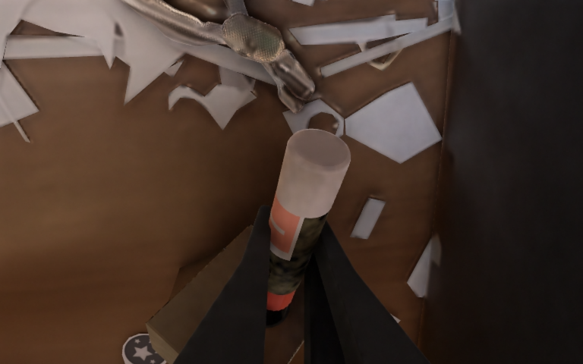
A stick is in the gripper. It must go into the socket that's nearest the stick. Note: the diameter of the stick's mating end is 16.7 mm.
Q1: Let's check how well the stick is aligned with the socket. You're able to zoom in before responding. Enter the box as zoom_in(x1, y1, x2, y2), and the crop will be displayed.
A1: zoom_in(150, 194, 320, 364)
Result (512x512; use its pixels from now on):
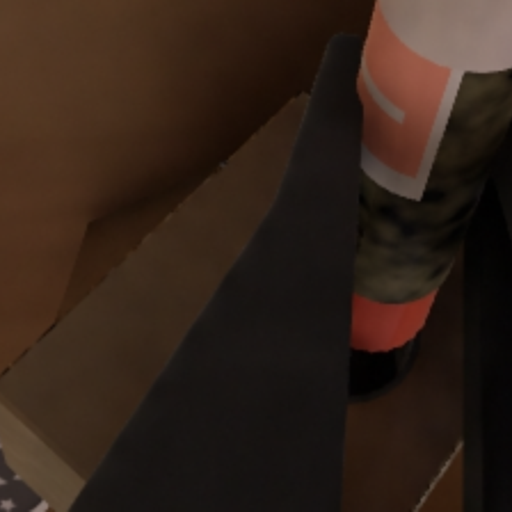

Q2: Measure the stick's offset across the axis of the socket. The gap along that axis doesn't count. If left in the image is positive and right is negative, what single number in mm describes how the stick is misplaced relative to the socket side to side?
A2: -1.8 mm

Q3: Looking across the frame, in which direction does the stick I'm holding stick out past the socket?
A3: To the right.

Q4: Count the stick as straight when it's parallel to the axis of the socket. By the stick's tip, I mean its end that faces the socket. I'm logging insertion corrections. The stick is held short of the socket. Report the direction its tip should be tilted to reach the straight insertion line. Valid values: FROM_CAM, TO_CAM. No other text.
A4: FROM_CAM

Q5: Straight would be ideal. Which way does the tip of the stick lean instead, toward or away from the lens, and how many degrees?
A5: Toward the lens, 3.9°

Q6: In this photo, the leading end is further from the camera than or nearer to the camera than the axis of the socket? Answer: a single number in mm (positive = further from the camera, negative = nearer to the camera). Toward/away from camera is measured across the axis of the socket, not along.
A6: -0.3
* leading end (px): (370, 298)
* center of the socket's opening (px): (347, 328)
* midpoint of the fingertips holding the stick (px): (417, 71)
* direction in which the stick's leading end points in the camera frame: [-0.19, 0.70, 0.69]
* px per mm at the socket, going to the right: 6.6
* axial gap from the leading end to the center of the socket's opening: 12.4 mm
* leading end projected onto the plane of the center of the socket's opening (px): (358, 334)
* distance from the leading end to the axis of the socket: 1.8 mm
